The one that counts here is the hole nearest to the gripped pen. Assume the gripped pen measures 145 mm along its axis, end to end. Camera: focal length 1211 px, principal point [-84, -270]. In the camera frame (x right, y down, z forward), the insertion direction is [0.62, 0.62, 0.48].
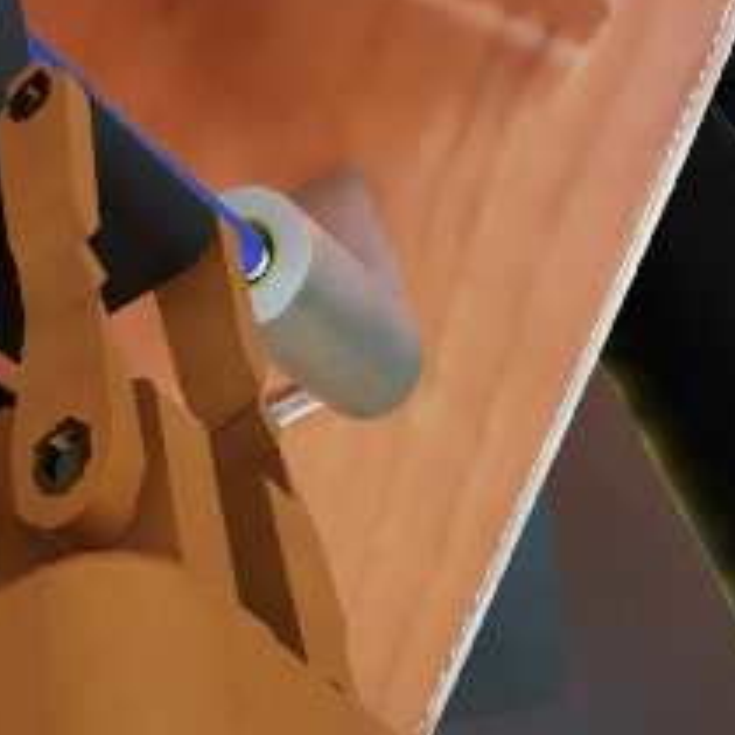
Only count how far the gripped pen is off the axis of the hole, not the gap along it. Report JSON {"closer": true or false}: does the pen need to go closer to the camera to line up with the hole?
{"closer": false}
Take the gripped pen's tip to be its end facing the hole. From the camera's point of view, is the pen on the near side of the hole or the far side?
The near side.
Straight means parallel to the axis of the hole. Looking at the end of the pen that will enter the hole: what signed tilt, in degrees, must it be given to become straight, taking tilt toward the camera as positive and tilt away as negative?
-14°
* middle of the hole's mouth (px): [243, 252]
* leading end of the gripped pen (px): [253, 262]
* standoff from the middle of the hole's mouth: 3.4 mm
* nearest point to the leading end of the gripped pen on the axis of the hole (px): [234, 245]
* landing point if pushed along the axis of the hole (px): [262, 269]
